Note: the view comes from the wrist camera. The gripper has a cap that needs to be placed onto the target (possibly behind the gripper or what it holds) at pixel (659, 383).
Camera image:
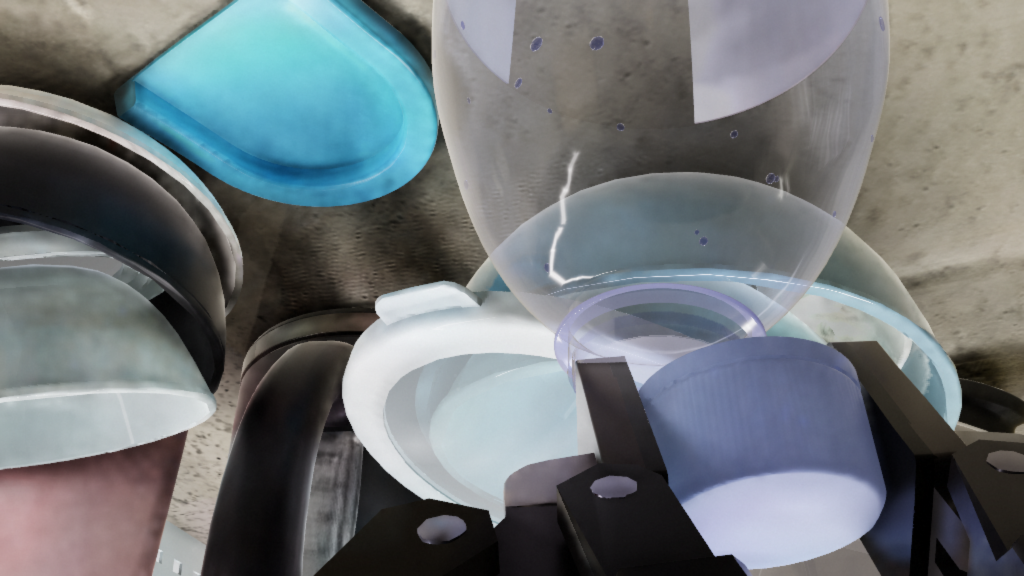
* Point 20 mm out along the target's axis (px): (661, 513)
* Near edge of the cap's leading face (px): (744, 336)
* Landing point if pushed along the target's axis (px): (741, 362)
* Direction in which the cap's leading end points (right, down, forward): [-0.06, -0.80, 0.60]
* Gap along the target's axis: 6 mm
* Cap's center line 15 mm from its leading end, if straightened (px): (750, 500)
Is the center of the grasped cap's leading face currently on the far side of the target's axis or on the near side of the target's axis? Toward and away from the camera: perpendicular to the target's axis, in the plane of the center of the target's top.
Near side
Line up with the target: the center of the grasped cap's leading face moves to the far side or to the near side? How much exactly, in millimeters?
Far side, 5 mm
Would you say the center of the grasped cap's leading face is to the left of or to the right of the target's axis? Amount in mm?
Right, 11 mm
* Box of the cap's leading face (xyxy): [632, 335, 857, 452]
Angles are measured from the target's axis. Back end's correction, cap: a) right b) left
b
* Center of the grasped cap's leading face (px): (743, 398)
